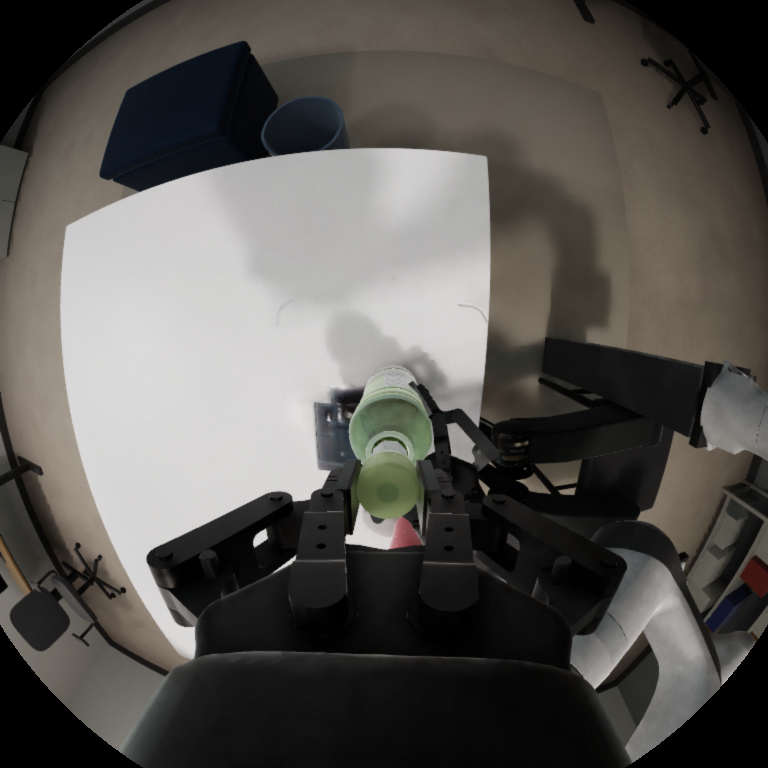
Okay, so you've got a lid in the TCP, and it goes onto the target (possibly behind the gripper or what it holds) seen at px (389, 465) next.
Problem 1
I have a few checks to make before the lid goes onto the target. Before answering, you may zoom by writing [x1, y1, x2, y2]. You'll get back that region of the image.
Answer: [310, 400, 450, 540]
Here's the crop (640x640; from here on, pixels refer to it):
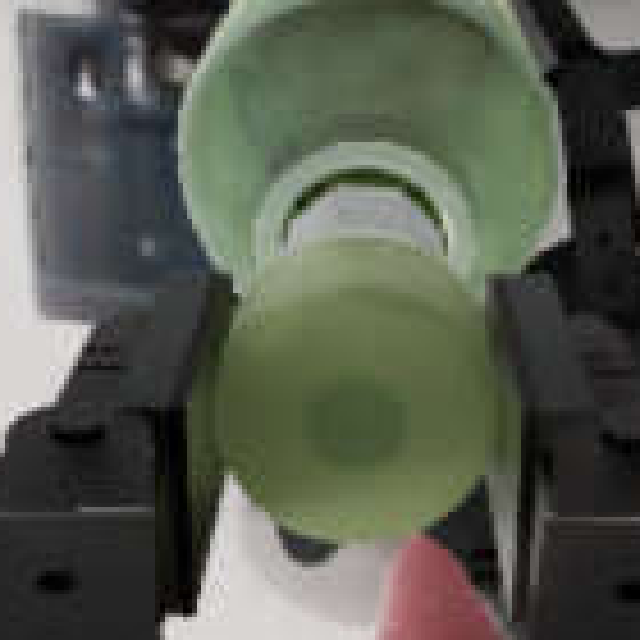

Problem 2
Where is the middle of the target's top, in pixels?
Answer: [361, 301]

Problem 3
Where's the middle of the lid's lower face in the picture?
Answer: [358, 359]

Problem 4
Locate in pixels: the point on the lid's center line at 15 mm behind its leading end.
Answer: [356, 413]

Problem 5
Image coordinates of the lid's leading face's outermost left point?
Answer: [226, 352]

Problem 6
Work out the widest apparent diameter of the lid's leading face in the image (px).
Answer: 264 px

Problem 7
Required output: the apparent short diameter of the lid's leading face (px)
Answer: 240 px

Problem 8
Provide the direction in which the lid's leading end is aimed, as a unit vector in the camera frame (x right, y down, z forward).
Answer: [0.03, -0.07, 1.00]

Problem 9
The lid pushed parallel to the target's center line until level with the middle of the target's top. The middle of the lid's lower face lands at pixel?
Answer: [364, 225]

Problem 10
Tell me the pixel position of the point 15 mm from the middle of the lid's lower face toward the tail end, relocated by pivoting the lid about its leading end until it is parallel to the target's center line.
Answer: [355, 430]

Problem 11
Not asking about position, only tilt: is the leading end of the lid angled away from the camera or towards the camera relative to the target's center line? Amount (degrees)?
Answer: Away, 7.7 degrees

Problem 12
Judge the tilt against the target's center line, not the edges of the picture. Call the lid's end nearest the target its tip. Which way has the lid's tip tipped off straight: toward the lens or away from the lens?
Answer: Away from the lens, by 7.7°.

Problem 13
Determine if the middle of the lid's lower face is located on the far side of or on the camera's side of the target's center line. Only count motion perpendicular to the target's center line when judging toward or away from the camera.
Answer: Camera's side

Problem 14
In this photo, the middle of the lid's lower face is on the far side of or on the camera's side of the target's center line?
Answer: Camera's side

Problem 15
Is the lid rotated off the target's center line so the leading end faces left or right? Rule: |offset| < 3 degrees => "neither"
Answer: neither
